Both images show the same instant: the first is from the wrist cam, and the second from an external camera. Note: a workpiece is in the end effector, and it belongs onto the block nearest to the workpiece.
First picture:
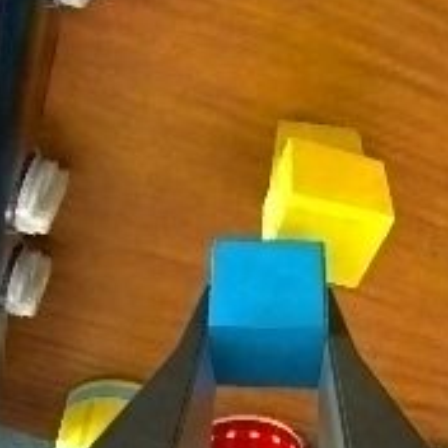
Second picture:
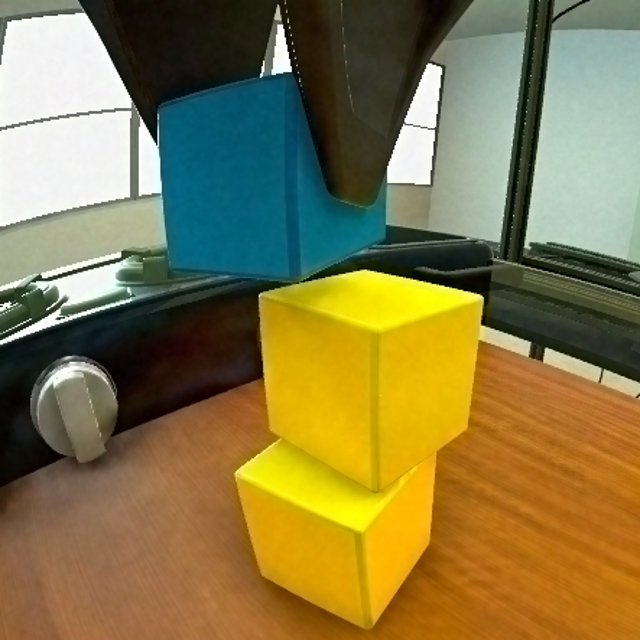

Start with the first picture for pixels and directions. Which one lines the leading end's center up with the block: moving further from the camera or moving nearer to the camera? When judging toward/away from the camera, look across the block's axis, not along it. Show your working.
The first picture: leading end at (268, 272), block at (326, 243)
The second picture: leading end at (279, 253), block at (370, 291)
Let g be the gap along the axis, d the offset away from the first picture's camera, and s the offset to the right in the first picture
s ≈ -16.2 mm
In the first picture it looks 7.3 mm out along the axis: 0.66 g + 0.75 d + 0.05 s = 7.3
In the second picture it looks 7.0 mm out along the axis: 0.97 g - 0.22 d - 0.1 s = 7.0
Solving: g = 6.7 mm, d = 4.9 mm
So: Nearer
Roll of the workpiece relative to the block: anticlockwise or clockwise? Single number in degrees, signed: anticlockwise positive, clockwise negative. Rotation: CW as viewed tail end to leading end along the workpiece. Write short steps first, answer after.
Across its leading end, its midline runs from (216, 271) to (321, 274)
Matched to the block, that would run from (217, 262) to (318, 283)
So it's rolled about 15° anticlockwise
So: 15
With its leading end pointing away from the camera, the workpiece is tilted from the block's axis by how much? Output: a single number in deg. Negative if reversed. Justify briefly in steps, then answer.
If it were straight, the workpiece would be seen about 44° from end-on
It's seen about 50° from end-on
Its tail end leans 50 - 44 = 6° further from the camera, so its leading end points nearer to the camera
So: -6
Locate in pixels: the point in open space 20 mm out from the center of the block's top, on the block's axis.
(328, 294)
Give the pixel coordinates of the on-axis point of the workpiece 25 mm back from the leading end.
(266, 346)
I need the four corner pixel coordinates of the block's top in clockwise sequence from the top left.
(289, 190), (396, 219), (357, 290), (259, 267)
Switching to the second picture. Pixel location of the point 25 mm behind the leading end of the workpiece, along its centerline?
(274, 113)
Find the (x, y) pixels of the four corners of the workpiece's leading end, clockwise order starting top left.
(167, 273), (268, 233), (387, 241), (297, 285)
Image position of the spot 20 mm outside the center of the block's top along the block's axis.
(376, 178)
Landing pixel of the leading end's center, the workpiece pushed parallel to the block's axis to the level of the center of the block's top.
(279, 288)
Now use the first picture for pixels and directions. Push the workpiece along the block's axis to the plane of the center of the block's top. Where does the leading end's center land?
(269, 256)
